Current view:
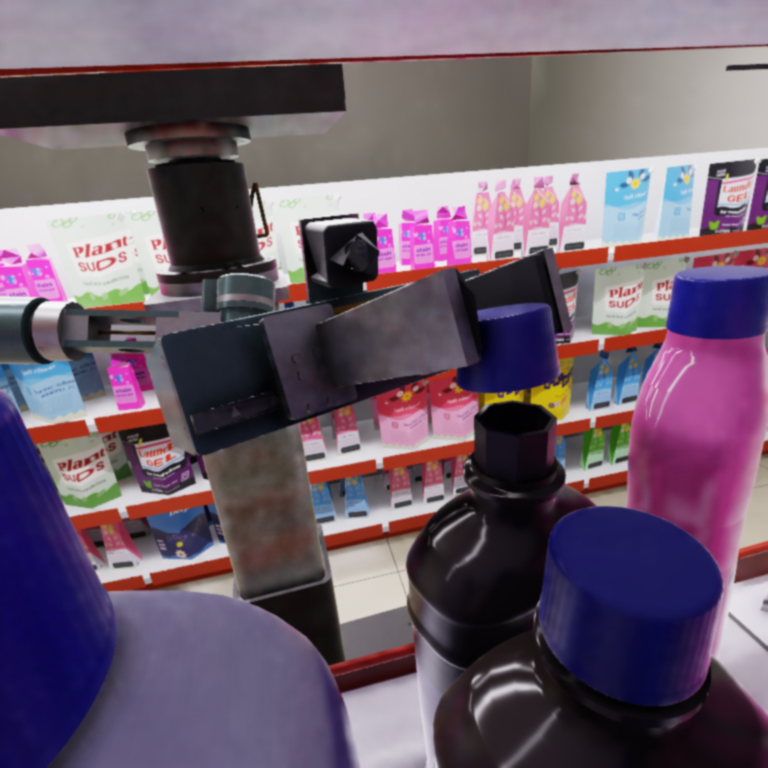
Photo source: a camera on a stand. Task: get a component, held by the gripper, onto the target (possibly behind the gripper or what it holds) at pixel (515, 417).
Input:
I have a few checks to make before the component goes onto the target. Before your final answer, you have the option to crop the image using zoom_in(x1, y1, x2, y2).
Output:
zoom_in(400, 300, 580, 480)
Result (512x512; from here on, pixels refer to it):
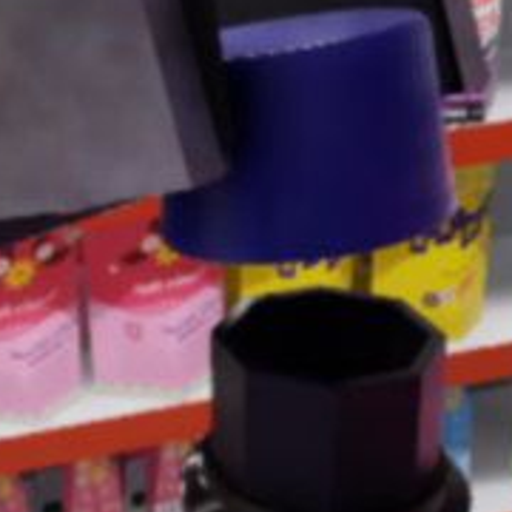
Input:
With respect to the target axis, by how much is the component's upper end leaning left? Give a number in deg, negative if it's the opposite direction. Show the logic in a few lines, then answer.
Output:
Leading end at (305, 221)
10 mm back along its center line: (293, 124)
If it were straight, that would be at (308, 126)
The difference has a component of 15.0 px left
At about 10.56 px/mm, that's 15.0 / 10.56 = 1.4 mm
Its upper end leans asin(1.4 / 10) = 8° that way, so its leading end points right
Answer: +8
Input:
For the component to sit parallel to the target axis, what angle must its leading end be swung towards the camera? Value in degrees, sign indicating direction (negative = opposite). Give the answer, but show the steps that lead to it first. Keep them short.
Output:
Leading end at (305, 221)
10 mm back along its center line: (293, 124)
If it were straight, that would be at (308, 126)
The difference has a component of 3.9 px away from the camera
At about 3.22 px/mm, that's 3.9 / 3.22 = 1.2 mm
Its upper end leans asin(1.2 / 10) = 7° that way, so its leading end points towards the camera
Answer: -7
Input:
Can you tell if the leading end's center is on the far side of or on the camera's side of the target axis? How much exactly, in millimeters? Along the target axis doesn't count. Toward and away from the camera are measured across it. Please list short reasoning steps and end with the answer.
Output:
Leading end at (305, 221), target at (327, 333)
Gap along the axis ≈ 11.5 mm
Pushed straight on, it lands at (303, 324)
Its miss has a component of 7.7 px away from the camera
Scale that way ≈ 4.4 px/mm
Offset = 7.7 / 4.4 = 1.8 mm
Answer: Far side, 1.8 mm
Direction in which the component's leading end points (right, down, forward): [0.18, 0.96, 0.23]
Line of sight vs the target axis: 63 deg
